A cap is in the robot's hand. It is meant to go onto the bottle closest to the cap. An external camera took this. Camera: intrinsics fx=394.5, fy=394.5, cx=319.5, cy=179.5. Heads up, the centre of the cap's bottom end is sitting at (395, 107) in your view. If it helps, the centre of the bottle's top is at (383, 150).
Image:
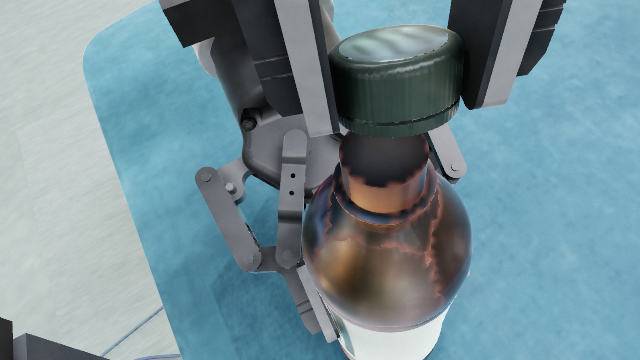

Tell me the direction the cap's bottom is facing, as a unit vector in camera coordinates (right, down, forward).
[0.16, 0.80, 0.57]

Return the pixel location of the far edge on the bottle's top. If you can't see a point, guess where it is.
(383, 116)

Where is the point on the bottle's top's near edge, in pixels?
(382, 187)

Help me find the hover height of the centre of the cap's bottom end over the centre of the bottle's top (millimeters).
19

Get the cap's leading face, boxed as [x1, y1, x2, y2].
[336, 83, 458, 138]

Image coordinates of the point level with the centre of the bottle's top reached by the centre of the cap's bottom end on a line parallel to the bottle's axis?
(394, 156)

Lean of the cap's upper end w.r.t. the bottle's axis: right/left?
left

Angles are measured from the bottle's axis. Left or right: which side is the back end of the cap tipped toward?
Left

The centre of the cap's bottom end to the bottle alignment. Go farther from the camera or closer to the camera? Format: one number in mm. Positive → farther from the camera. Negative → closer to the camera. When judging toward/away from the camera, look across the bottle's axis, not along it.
2

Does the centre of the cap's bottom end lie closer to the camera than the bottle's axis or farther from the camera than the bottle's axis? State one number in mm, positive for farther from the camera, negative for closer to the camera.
-2

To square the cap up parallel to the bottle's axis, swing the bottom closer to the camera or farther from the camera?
farther

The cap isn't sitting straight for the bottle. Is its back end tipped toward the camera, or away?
Away

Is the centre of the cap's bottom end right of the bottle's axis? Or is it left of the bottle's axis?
right

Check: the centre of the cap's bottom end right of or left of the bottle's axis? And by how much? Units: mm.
3 mm right

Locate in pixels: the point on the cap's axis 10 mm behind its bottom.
(393, 67)
